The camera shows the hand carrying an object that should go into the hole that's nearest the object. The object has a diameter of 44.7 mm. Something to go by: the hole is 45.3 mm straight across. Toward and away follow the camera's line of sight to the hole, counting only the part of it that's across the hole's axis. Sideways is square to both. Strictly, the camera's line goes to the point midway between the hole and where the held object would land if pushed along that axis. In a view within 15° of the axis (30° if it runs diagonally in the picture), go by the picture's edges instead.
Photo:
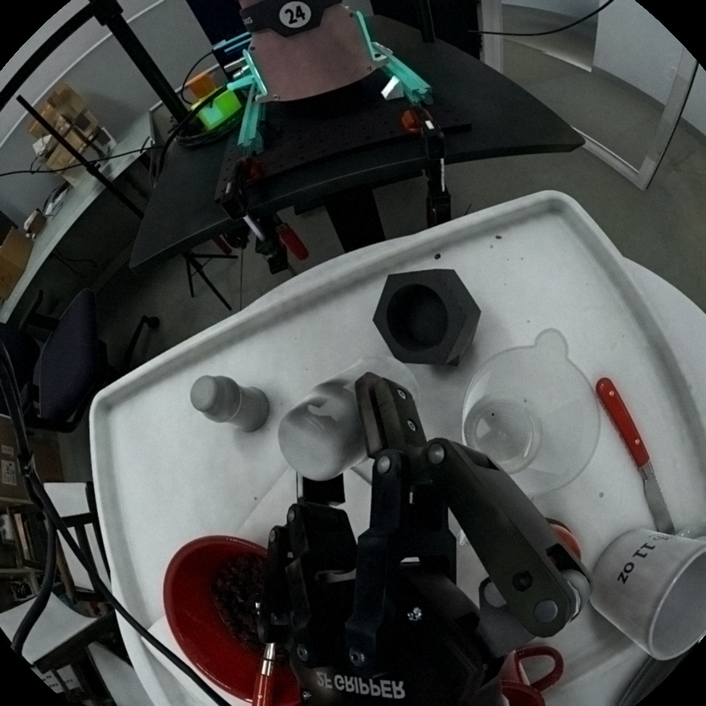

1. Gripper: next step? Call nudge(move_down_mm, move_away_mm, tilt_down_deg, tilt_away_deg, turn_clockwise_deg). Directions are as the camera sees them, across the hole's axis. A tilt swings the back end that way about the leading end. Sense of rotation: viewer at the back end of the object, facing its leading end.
nudge(-32.7, -12.2, -2, 10, 0)

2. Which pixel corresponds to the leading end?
(381, 393)

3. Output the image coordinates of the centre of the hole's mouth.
(415, 318)

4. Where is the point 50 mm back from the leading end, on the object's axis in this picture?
(333, 429)

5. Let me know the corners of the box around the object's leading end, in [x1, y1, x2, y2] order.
[346, 353, 420, 430]

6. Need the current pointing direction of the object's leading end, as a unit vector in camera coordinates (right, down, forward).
[0.48, -0.19, 0.86]

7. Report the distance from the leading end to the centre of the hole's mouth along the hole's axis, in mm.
48.0 mm

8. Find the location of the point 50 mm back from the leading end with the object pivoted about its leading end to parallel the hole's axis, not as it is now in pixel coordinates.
(317, 429)

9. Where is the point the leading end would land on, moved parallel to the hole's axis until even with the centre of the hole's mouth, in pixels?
(421, 370)

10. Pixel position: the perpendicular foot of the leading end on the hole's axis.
(373, 330)
